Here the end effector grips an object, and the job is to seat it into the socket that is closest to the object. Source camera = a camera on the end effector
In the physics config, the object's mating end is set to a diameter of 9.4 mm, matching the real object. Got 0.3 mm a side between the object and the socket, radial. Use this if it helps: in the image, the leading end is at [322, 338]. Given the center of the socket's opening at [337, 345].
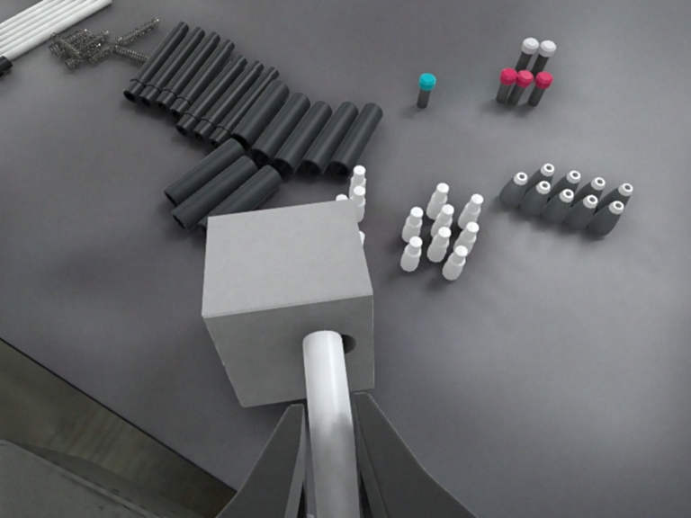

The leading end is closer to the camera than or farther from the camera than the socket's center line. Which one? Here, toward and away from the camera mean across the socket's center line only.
Closer
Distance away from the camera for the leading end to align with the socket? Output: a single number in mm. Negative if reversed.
8
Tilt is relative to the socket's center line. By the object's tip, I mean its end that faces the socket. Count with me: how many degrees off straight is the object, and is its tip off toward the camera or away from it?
10 degrees, toward the camera.
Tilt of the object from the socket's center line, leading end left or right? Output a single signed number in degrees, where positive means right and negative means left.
1
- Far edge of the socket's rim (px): [338, 355]
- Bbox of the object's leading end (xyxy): [302, 330, 341, 346]
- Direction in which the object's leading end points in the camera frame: [-0.12, -0.83, 0.54]
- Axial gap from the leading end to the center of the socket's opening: 3 mm
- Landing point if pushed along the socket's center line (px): [320, 329]
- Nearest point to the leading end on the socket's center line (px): [338, 354]
